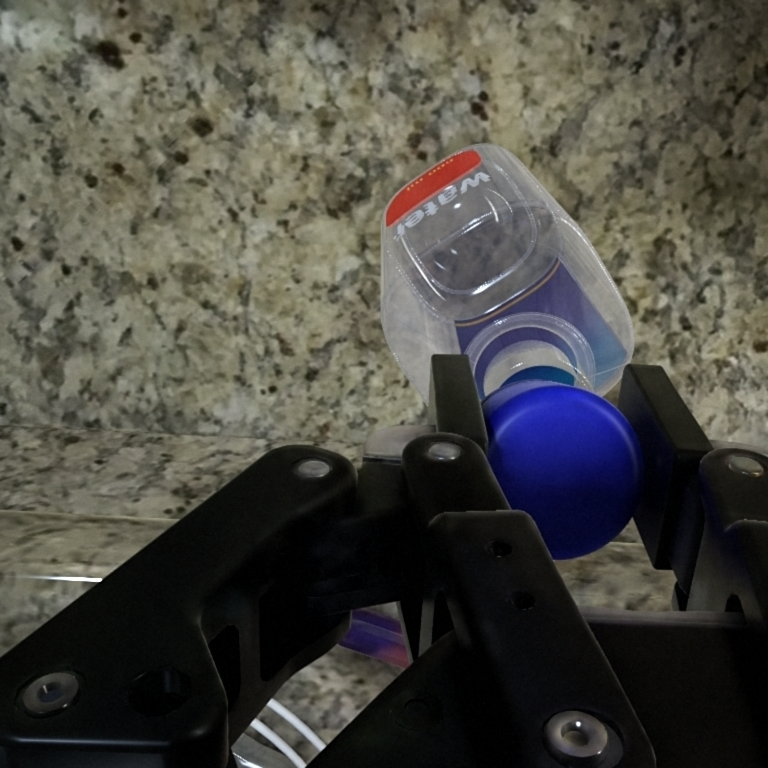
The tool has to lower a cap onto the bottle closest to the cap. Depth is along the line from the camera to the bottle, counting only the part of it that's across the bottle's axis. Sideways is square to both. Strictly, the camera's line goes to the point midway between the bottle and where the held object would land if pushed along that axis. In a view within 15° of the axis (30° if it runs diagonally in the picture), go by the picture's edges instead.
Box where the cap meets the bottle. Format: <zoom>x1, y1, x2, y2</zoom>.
<zoom>360, 230, 700, 570</zoom>
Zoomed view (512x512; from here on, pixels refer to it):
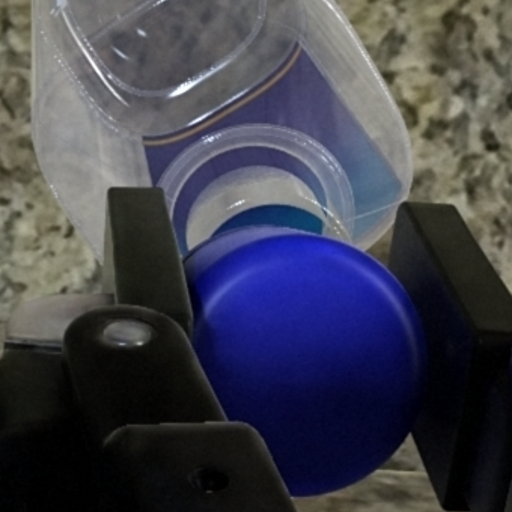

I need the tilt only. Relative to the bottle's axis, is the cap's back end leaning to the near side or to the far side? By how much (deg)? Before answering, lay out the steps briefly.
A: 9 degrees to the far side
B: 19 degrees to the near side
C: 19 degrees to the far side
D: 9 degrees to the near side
Leading end at (262, 344)
20 mm back along its center line: (294, 365)
If it were straight, that would be at (289, 425)
The difference has a component of 49.8 px to the near side
At about 7.66 px/mm, that's 49.8 / 7.66 = 6.5 mm
Its back end leans asin(6.5 / 20) = 19° that way, so its leading end points to the far side
=> B

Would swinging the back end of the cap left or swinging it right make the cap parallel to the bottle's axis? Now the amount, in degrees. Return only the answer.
left, 8 degrees

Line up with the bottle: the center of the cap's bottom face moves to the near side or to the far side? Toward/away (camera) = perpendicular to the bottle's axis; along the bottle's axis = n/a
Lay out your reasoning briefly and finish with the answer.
Leading end at (262, 344), bottle at (270, 272)
Gap along the axis ≈ 27.8 mm
Pushed straight on, it lands at (233, 256)
Its miss has a component of 26.8 px to the near side
Scale that way ≈ 6.15 px/mm
Offset = 26.8 / 6.15 = 4.4 mm
=> far side
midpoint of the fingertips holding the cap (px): (265, 262)
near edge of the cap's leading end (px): (216, 234)
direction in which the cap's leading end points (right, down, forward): [-0.01, -0.03, 1.00]
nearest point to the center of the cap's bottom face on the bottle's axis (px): (305, 361)
